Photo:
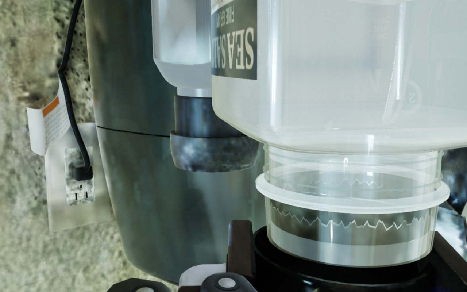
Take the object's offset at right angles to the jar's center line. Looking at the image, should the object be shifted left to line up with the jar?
No
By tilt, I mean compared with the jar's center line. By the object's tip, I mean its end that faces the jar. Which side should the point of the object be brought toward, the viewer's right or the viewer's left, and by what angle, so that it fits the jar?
The viewer's left, 4°
